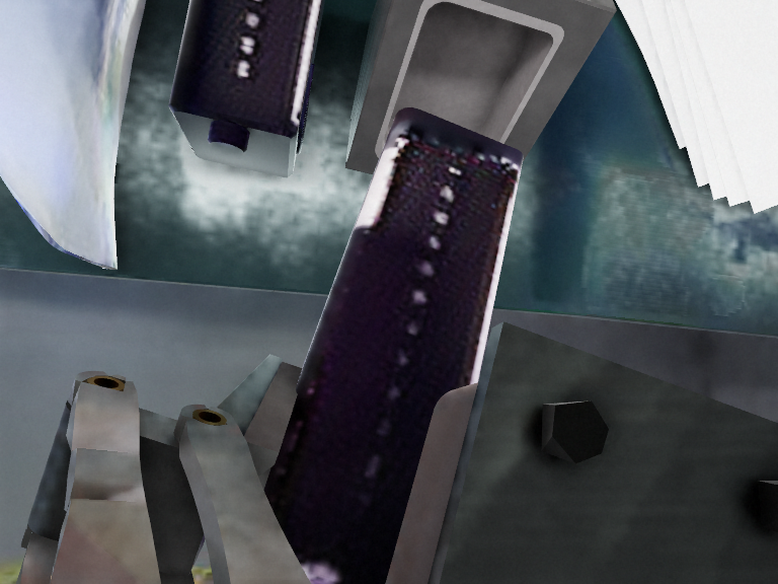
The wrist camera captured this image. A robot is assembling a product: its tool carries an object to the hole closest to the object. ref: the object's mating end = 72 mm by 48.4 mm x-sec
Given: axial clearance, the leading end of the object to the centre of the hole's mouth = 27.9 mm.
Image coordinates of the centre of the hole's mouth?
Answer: (458, 101)
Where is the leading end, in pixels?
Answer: (433, 182)
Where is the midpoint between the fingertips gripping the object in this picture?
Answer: (365, 418)
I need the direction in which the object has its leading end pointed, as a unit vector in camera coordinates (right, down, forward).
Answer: [0.26, -0.85, 0.45]
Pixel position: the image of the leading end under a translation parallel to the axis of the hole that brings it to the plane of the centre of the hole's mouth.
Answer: (432, 138)
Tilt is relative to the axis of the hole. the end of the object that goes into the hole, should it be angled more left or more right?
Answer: left
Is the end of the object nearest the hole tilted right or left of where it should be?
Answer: right
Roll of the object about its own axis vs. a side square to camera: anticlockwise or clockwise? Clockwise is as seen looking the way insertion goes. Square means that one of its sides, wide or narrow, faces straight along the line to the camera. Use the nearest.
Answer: Clockwise
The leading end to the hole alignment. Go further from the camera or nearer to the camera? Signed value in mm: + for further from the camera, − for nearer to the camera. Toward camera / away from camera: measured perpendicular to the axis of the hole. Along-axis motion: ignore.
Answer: -17.7
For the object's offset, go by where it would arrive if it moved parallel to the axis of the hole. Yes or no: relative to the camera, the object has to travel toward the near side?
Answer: Yes
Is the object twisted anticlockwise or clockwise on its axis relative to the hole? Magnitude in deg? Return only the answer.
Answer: 0 degrees
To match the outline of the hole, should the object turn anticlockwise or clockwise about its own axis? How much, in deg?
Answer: 0 degrees
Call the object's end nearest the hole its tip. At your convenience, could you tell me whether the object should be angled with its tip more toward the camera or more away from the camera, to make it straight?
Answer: Away
